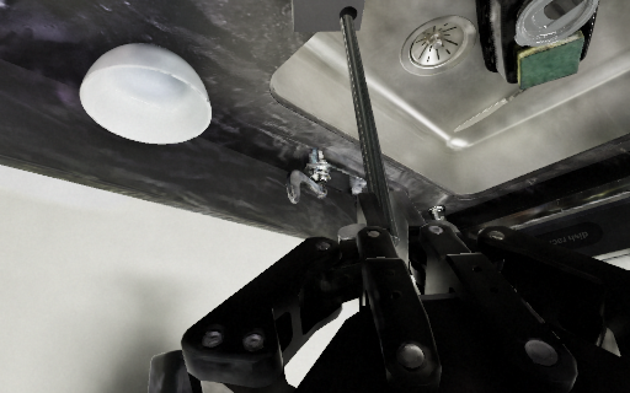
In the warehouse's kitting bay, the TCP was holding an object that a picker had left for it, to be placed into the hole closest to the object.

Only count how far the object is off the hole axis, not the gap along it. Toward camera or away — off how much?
2 mm away from the camera.
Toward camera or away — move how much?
2 mm toward the camera.
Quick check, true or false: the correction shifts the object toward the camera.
True
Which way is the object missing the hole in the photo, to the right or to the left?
It's missing it to the left.
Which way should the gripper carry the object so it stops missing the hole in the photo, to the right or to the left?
It should carry it to the right.
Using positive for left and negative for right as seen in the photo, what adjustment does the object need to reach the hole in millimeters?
-2 mm
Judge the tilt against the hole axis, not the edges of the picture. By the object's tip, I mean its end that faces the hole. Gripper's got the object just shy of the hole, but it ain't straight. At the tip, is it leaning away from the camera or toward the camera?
Away
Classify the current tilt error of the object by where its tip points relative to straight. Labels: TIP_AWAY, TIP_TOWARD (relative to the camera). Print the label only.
TIP_AWAY
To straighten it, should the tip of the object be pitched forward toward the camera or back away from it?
The tip should be pitched forward toward the camera.
